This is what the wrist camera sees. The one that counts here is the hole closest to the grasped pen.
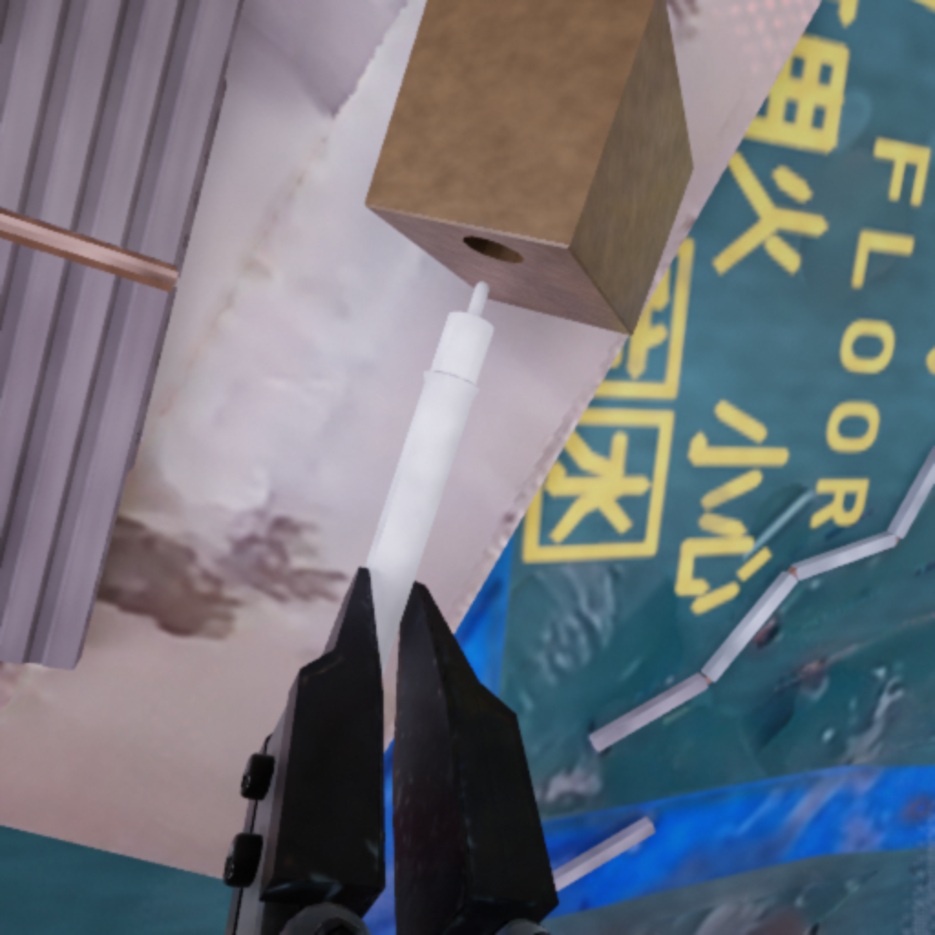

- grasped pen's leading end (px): [484, 282]
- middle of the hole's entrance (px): [493, 250]
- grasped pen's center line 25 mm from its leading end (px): [446, 400]
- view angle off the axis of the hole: 77°
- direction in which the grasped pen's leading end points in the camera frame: [0.31, -0.95, 0.05]
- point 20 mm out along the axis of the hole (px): [459, 350]
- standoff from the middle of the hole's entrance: 5.3 mm
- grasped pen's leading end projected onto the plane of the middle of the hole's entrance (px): [492, 256]
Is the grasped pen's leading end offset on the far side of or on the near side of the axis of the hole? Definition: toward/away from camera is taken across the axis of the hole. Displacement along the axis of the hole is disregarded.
far side
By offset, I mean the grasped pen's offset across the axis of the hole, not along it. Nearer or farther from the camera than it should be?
farther
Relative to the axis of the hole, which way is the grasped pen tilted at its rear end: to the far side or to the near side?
near side
